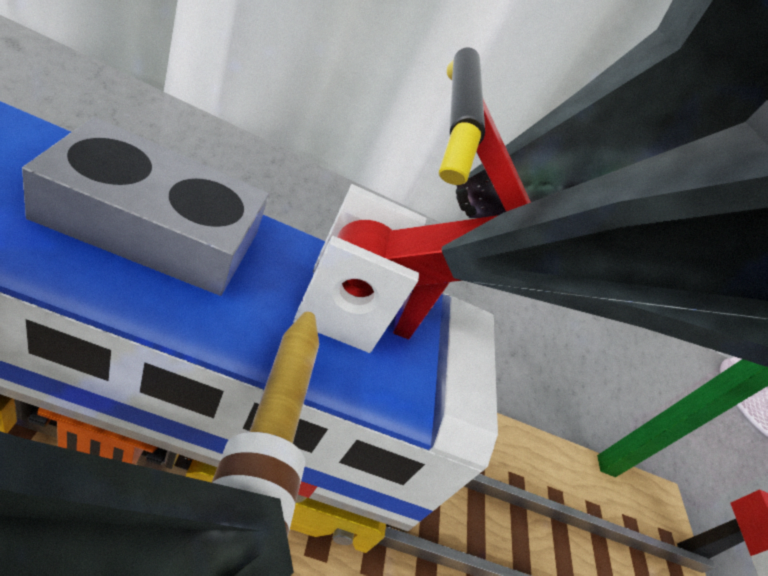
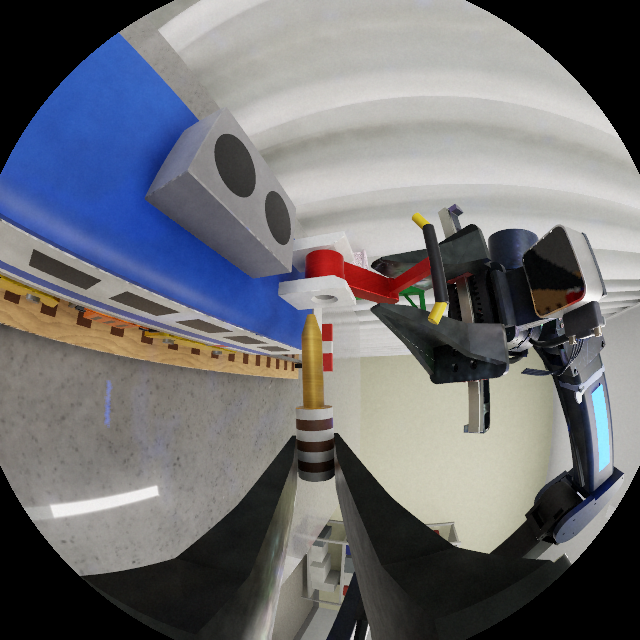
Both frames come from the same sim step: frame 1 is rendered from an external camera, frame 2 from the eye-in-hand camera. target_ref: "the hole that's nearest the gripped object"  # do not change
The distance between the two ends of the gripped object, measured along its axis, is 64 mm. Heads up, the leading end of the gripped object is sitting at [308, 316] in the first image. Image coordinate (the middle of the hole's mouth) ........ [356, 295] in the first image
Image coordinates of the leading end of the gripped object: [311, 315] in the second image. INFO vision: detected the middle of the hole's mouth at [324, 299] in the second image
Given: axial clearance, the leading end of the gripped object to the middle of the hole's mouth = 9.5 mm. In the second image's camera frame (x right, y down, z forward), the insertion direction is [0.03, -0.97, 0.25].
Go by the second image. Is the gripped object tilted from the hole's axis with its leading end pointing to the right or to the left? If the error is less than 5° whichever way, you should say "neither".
neither
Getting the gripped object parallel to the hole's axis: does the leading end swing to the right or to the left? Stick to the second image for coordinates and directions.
right
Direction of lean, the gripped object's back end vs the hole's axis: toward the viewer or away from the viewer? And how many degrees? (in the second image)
0°
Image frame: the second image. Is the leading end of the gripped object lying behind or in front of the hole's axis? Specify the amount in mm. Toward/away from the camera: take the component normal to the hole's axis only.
in front, 7 mm
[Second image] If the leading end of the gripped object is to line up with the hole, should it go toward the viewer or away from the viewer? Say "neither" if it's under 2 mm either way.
away
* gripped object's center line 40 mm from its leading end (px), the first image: [258, 478]
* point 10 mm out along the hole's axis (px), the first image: [347, 325]
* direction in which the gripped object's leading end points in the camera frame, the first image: [0.10, -0.63, 0.77]
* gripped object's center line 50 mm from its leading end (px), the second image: [315, 443]
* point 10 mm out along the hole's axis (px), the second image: [324, 321]
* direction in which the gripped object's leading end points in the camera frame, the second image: [-0.04, -0.97, 0.25]
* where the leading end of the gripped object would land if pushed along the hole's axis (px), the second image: [312, 292]
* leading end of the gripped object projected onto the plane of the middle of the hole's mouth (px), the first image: [318, 288]
